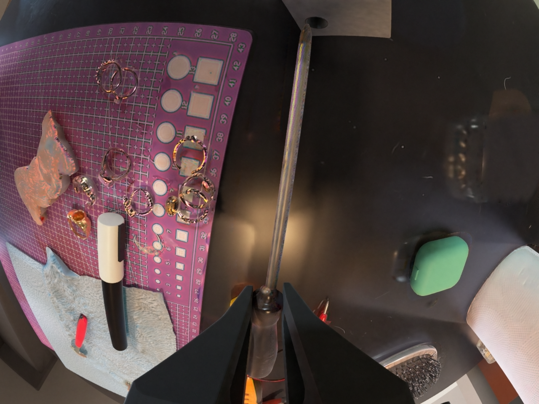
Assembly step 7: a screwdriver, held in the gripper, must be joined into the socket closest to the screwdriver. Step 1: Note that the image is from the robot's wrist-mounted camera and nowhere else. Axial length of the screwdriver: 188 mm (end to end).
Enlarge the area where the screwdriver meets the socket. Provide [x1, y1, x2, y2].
[220, 0, 370, 150]
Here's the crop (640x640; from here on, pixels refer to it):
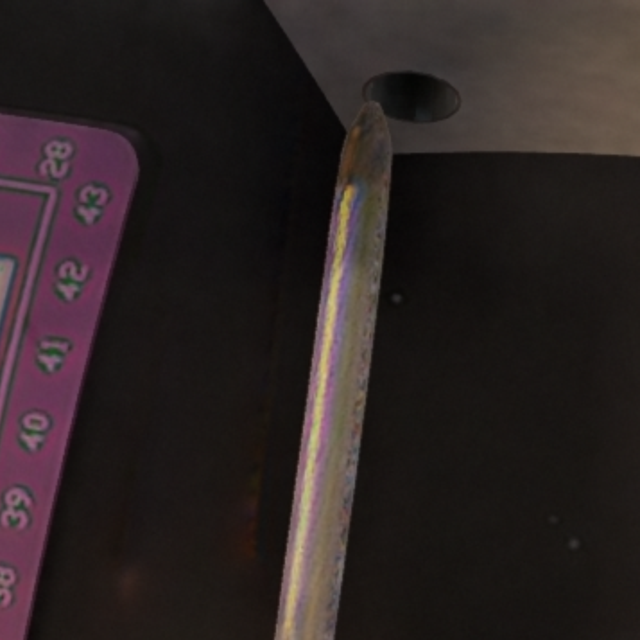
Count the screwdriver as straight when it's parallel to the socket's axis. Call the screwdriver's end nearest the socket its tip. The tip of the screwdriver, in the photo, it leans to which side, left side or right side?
right
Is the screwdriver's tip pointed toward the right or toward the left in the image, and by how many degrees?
Toward the right, 2°
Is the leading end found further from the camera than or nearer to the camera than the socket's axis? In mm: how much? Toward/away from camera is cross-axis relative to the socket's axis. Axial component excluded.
5.5 mm nearer
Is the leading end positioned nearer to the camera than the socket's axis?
Yes
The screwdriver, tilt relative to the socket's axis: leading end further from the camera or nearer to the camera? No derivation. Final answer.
Nearer
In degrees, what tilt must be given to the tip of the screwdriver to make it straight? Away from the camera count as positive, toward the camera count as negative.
+13°
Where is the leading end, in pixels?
(373, 102)
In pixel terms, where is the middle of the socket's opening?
(411, 97)
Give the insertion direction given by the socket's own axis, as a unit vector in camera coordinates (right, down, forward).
[0.12, -0.98, -0.15]
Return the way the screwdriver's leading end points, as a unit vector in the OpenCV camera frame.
[0.13, -0.92, -0.38]
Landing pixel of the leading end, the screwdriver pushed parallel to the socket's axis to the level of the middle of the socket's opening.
(377, 55)
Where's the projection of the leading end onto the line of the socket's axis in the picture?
(407, 142)
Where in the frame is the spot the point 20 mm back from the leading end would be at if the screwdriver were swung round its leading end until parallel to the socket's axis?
(350, 326)
